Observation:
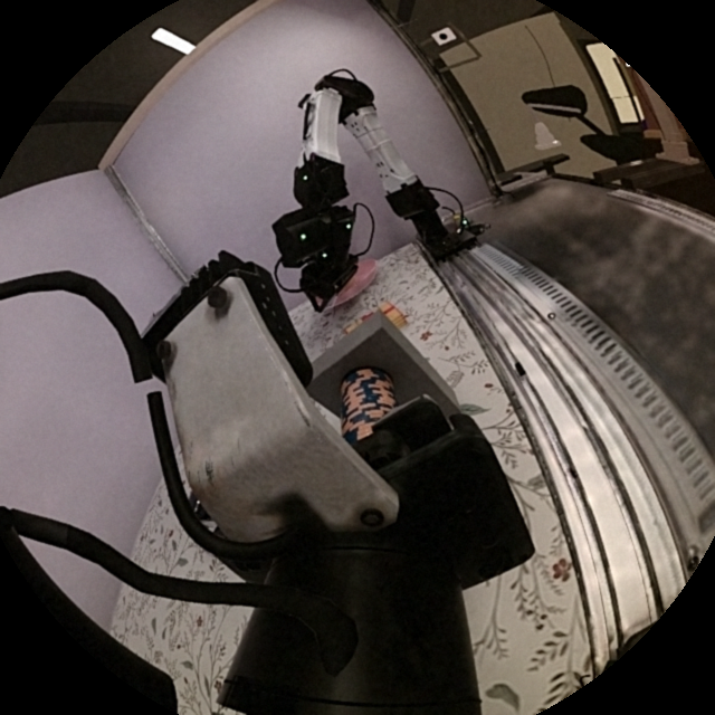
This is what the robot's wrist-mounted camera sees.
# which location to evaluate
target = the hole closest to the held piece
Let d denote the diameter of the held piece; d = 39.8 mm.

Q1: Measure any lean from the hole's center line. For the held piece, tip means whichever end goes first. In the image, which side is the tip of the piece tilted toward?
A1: Left
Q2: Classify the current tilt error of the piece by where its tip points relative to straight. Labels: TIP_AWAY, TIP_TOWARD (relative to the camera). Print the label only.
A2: TIP_AWAY
